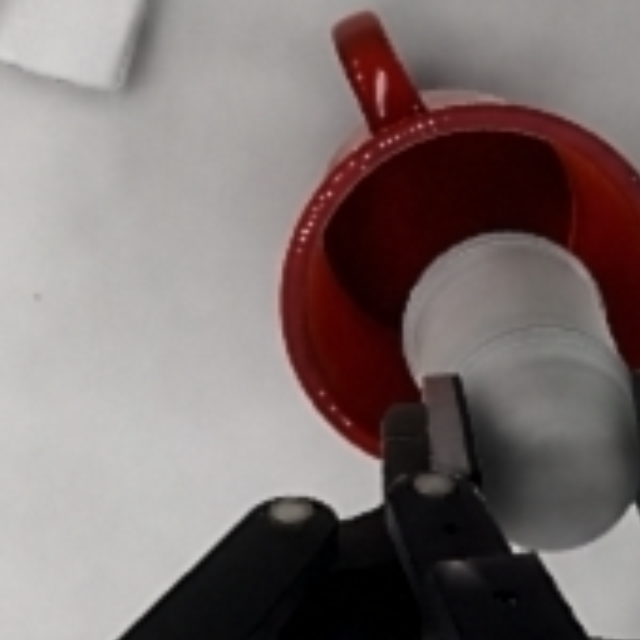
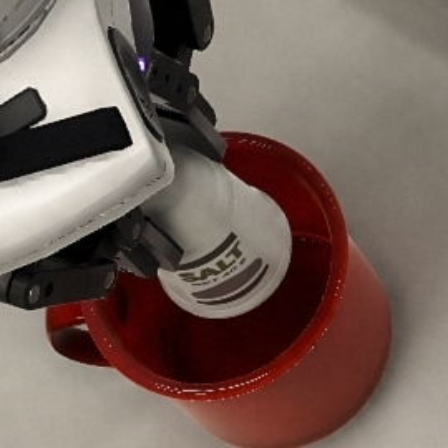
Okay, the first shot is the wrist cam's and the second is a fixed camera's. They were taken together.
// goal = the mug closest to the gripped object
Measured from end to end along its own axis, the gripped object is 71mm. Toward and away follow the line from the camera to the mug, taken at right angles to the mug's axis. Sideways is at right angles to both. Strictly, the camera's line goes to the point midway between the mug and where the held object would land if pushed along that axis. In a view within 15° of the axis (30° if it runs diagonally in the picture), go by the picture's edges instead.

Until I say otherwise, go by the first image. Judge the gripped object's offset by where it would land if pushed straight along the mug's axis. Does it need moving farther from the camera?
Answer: No.
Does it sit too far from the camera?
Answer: Yes.
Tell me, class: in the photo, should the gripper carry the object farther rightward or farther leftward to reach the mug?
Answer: It should carry it farther leftward.
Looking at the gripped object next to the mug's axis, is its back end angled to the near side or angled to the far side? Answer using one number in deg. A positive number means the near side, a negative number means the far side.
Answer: 1
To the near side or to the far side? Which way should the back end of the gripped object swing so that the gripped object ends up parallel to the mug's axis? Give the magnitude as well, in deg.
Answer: 1 degree to the far side
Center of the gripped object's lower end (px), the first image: (504, 330)
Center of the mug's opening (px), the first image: (486, 308)
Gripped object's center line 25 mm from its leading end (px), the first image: (522, 374)
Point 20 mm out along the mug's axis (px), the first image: (499, 342)
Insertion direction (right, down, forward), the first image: [-0.03, -0.37, 0.93]
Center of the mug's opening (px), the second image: (211, 261)
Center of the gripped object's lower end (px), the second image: (224, 251)
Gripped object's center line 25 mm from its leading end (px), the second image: (200, 226)
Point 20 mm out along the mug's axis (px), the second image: (192, 241)
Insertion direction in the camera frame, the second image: [0.33, 0.34, 0.88]
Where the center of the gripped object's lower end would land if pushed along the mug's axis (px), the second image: (226, 254)
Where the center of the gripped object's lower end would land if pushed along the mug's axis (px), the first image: (502, 326)
